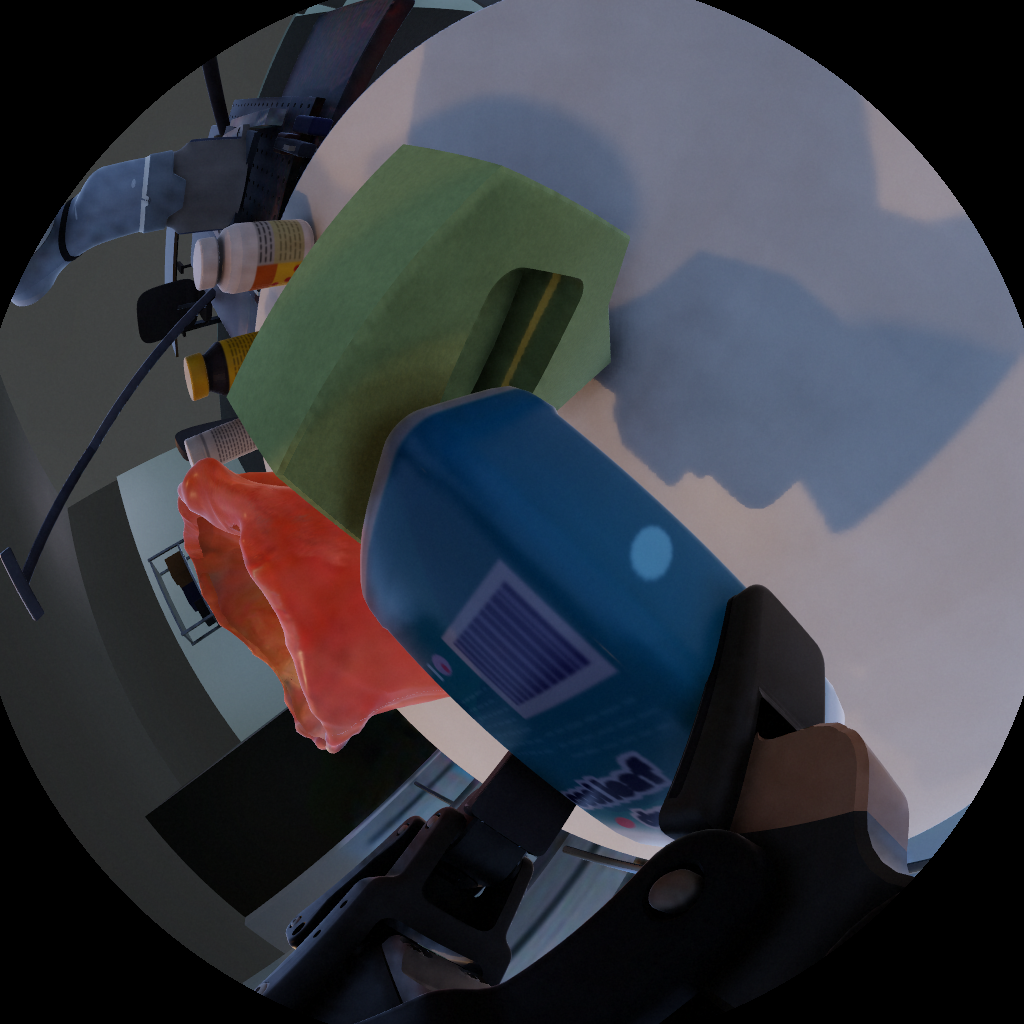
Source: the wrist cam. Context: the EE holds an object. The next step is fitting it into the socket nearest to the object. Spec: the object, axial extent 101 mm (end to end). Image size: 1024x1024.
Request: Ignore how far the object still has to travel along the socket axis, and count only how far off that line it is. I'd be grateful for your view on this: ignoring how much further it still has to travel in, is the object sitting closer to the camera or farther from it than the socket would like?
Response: closer
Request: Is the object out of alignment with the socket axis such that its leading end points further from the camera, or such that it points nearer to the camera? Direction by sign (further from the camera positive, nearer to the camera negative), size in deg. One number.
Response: +1
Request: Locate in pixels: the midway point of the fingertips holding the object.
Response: (663, 676)
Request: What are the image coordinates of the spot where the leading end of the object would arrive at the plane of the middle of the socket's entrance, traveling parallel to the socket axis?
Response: (396, 473)
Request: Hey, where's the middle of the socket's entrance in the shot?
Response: (496, 393)
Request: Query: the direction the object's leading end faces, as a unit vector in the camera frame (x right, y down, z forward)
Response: [-0.71, -0.67, 0.20]
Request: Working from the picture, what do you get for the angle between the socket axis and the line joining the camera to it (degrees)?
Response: 66 deg
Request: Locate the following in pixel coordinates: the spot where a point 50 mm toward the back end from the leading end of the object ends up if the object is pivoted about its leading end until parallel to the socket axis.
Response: (598, 666)
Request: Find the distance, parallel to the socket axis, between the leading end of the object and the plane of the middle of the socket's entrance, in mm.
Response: 7.9 mm
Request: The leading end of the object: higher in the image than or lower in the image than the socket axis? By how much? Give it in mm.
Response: lower, 28.9 mm
